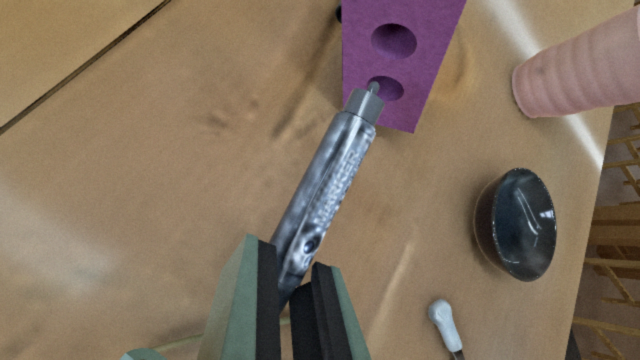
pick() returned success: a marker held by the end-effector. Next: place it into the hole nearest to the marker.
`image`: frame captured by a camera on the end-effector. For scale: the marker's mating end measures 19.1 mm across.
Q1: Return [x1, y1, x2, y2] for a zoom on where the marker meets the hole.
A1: [260, 0, 610, 350]
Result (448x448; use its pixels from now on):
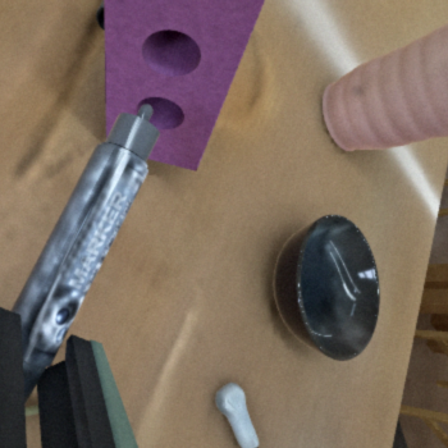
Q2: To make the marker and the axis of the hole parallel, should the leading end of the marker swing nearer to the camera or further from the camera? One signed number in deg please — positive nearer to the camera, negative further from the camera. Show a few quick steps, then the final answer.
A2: If it were straight, the marker would be seen about 52° from end-on
It's seen about 69° from end-on
Its tail end leans 69 - 52 = 17° further from the camera, so its leading end points nearer to the camera
Answer: -17
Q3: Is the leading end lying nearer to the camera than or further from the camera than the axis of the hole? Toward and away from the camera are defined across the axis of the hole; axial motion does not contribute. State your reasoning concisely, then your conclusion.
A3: Leading end at [149, 105], hole at [170, 54]
Gap along the axis ≈ 28.0 mm
Pushed straight in, it lands at [170, 40]
Its miss has a component of 13.3 px nearer to the camera
Scale that way ≈ 2.24 px/mm
Offset = 13.3 / 2.24 = 5.9 mm
Answer: nearer
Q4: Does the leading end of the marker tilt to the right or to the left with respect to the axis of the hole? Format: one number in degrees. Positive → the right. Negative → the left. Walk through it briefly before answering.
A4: Leading end at [149, 105]
50 mm back along its center line: [79, 242]
If it were straight, that would be at [102, 244]
The difference has a component of 24.0 px to the left
At about 3.3 px/mm, that's 24.0 / 3.3 = 7.3 mm
Its tail end leans asin(7.3 / 50) = 8° that way, so its leading end points to the right
Answer: 8
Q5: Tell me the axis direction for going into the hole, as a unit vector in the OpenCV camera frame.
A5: [0.32, -0.89, 0.32]
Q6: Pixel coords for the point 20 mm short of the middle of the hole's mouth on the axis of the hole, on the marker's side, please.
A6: [156, 98]
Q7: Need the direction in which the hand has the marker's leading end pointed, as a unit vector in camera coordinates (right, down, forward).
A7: [0.45, -0.89, 0.03]
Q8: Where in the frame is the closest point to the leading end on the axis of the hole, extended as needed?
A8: [149, 117]
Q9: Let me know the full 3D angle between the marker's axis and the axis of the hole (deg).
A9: 18°
